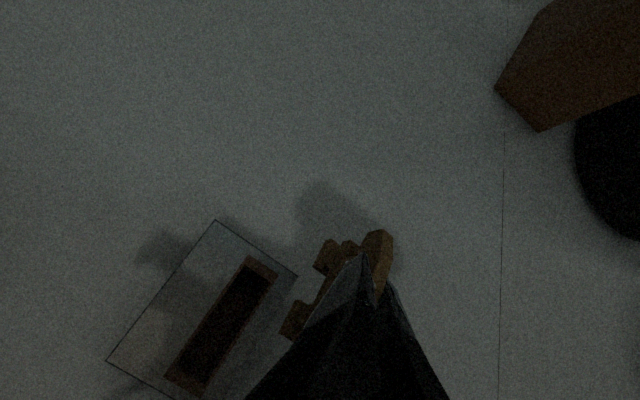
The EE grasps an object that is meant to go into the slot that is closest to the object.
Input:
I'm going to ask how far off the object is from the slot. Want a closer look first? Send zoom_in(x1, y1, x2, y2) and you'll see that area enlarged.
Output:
zoom_in(70, 20, 450, 400)
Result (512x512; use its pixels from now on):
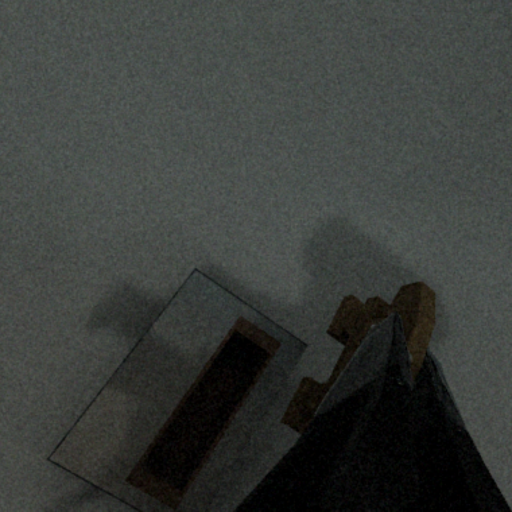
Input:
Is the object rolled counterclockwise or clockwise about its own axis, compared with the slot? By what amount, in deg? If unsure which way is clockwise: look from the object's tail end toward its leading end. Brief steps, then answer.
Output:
Across its leading end, its midline runs from (294, 430) to (356, 304)
Matched to the slot, that would run from (292, 429) to (357, 305)
So it's rolled about 1° counterclockwise
So: counterclockwise, 1 deg
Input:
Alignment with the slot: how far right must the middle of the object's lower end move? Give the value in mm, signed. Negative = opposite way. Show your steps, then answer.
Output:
Leading end at (327, 362), slot at (209, 406)
Gap along the axis ≈ 18.2 mm
Pushed straight in, it lands at (311, 359)
Its miss has a component of 100.3 px right
Scale that way ≈ 2.83 px/mm
Offset = 100.3 / 2.83 = 35.4 mm
So: -35.4
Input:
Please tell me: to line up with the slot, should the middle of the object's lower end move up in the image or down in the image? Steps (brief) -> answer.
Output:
Leading end at (327, 362), slot at (209, 406)
Gap along the axis ≈ 18.2 mm
Pushed straight in, it lands at (311, 359)
Its miss has a component of 43.2 px up in the image
Scale that way ≈ 2.97 px/mm
Offset = 43.2 / 2.97 = 14.5 mm
So: down
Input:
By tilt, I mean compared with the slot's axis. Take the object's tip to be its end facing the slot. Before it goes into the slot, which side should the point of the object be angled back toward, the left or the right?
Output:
It should be angled back toward the right.
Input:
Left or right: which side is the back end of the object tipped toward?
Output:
Right
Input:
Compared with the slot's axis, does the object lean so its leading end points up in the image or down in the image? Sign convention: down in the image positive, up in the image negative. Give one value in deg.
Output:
3
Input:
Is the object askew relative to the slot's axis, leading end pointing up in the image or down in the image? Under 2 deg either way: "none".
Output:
down
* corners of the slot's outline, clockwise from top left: (235, 329), (270, 353), (181, 491), (139, 467)
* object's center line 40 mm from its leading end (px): (403, 361)
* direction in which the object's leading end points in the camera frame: [-0.50, 0.23, 0.83]
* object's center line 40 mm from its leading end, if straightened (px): (379, 372)
